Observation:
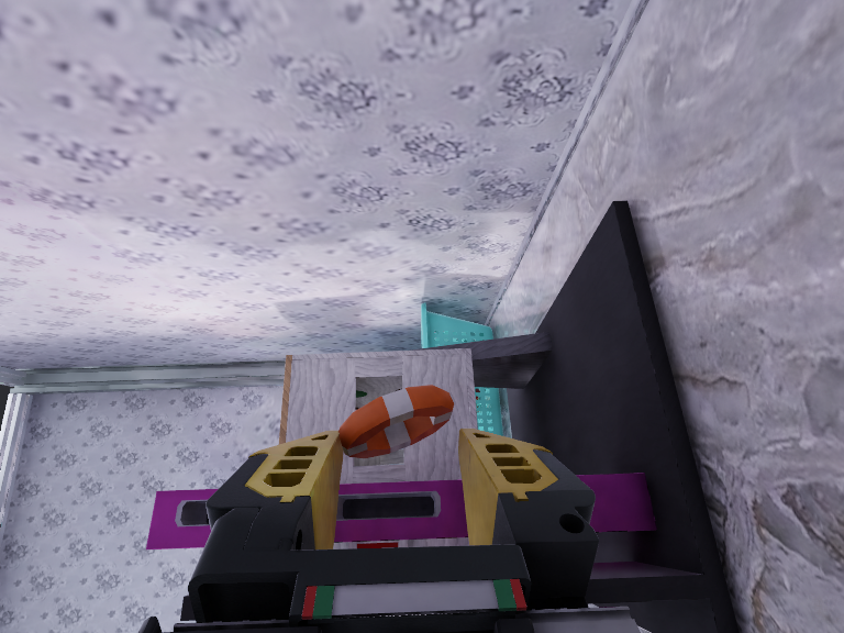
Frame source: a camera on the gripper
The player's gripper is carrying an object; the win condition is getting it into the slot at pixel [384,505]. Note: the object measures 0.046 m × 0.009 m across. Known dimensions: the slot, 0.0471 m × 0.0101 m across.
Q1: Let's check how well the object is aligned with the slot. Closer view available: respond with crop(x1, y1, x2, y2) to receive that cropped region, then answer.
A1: crop(290, 360, 530, 600)
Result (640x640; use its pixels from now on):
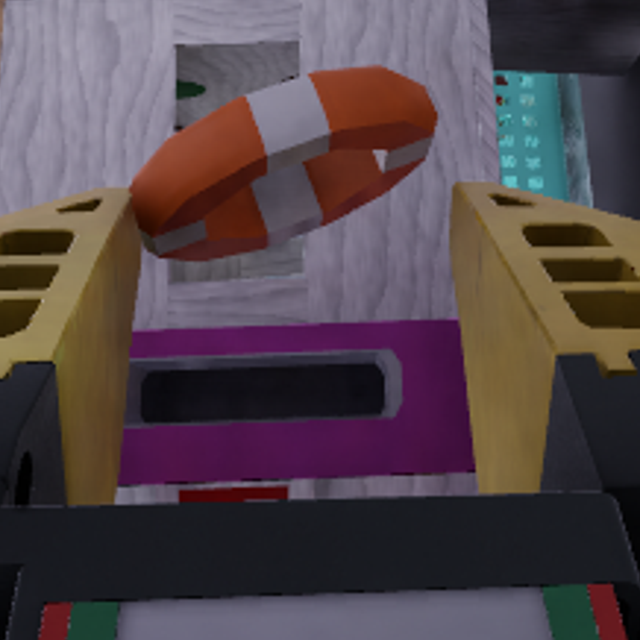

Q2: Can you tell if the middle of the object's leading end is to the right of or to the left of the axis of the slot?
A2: Right

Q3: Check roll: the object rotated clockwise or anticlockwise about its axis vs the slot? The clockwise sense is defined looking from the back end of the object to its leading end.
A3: Anticlockwise

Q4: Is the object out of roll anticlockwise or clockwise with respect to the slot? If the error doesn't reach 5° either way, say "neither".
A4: Anticlockwise

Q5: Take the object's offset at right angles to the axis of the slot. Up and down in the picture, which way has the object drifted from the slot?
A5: Up

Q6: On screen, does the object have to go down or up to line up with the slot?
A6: Down

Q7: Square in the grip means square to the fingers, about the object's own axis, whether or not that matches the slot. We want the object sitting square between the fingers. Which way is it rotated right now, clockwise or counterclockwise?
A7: Right now it's rotated counterclockwise, by 20°.

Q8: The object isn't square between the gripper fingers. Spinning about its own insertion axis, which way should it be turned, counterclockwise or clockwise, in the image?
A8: clockwise

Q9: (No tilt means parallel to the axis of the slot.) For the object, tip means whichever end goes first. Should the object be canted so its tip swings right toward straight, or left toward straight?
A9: Right

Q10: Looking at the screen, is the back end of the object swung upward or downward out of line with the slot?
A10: upward

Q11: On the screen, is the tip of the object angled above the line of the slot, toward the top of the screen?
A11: No
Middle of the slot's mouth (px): (251, 388)
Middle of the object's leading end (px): (285, 214)
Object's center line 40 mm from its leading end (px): (287, 126)
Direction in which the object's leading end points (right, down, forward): [-0.05, 0.53, 0.85]

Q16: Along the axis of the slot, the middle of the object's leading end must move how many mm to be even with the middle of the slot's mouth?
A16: Hard to tell from nearly end-on: roughly 9 to 33 mm. A look from the side would help.
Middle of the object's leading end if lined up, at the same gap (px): (240, 381)
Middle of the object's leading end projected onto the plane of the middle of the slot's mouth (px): (292, 236)
